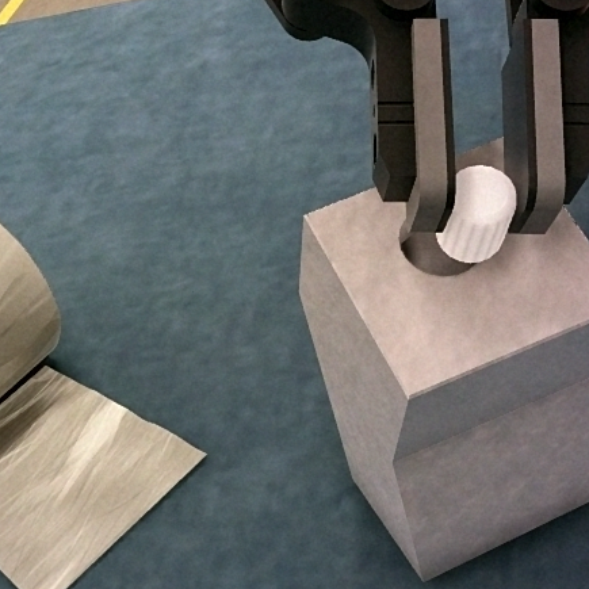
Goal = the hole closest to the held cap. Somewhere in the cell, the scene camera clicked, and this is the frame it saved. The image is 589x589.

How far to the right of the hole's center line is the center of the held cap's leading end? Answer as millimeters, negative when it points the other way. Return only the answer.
5.1
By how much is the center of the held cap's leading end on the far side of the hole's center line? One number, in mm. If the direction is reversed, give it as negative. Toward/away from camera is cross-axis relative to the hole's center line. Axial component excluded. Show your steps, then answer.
Leading end at (468, 235), hole at (441, 239)
Gap along the axis ≈ 13.0 mm
Pushed straight in, it lands at (459, 267)
Its miss has a component of 22.4 px to the near side
Scale that way ≈ 3.93 px/mm
Offset = 22.4 / 3.93 = 5.7 mm
Answer: -5.7
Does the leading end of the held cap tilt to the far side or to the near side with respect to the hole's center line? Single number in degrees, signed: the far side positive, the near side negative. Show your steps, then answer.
If it were straight, the held cap would be seen about 33° from end-on
It's seen about 28° from end-on
Its back end leans 33 - 28 = 5° to the near side, so its leading end points to the far side
Answer: 5
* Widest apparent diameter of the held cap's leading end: 67 px
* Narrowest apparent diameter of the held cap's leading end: 58 px
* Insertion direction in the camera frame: [0.06, 0.50, 0.87]
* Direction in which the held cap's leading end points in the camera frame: [0.06, 0.42, 0.90]
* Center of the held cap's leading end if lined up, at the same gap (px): (449, 207)
